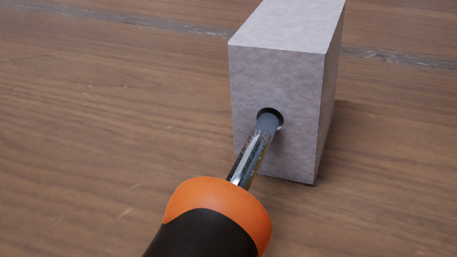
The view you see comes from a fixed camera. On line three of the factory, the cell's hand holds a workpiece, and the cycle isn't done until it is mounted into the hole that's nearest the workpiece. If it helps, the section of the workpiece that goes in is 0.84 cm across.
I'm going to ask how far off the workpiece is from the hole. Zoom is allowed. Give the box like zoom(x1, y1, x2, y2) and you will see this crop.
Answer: zoom(230, 80, 330, 180)
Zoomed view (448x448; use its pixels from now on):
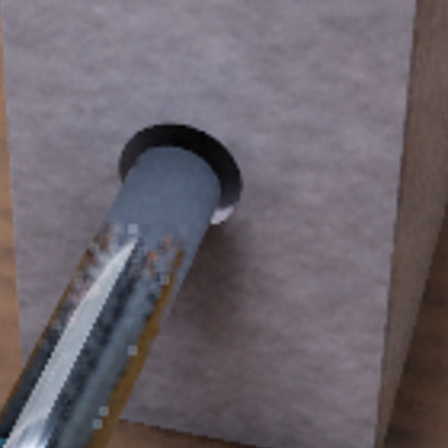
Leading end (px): (175, 183)
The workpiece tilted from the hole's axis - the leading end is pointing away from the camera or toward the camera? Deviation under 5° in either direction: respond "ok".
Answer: ok
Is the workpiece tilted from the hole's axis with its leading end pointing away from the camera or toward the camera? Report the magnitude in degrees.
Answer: 3° toward
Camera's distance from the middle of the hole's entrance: 16.0 cm
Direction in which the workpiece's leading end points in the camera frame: [0.36, -0.59, 0.72]
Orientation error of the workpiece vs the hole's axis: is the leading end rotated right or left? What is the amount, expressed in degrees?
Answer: 1° right
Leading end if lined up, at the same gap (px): (175, 187)
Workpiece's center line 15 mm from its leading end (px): (123, 288)
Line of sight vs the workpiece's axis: 40°
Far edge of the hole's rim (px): (158, 221)
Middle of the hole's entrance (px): (179, 177)
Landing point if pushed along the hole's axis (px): (180, 173)
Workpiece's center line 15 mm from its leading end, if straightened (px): (128, 283)
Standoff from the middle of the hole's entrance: 1.6 mm
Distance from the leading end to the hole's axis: 0.4 mm
